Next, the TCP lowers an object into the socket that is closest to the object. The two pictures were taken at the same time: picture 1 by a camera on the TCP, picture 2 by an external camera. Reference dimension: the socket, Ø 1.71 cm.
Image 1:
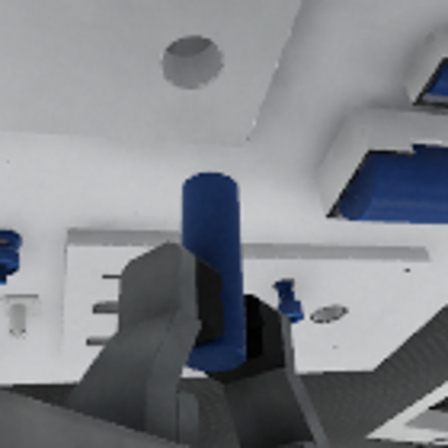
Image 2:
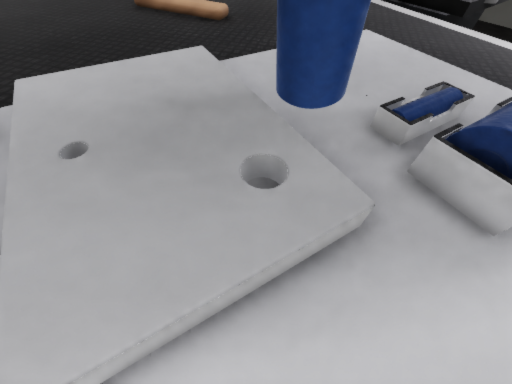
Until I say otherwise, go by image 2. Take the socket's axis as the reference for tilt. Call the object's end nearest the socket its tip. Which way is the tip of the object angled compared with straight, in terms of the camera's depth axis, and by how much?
Away from the camera, 5°

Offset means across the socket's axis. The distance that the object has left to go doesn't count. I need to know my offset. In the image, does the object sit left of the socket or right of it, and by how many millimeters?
Right of it, 9.5 mm

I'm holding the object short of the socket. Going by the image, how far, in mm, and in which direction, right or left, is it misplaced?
9.5 mm, right

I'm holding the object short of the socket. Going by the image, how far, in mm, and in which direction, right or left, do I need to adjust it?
9.5 mm, left

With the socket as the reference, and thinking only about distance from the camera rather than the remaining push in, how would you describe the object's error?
Closer to the camera than the target

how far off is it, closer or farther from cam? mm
closer, 6.8 mm

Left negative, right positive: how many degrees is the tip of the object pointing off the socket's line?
4°
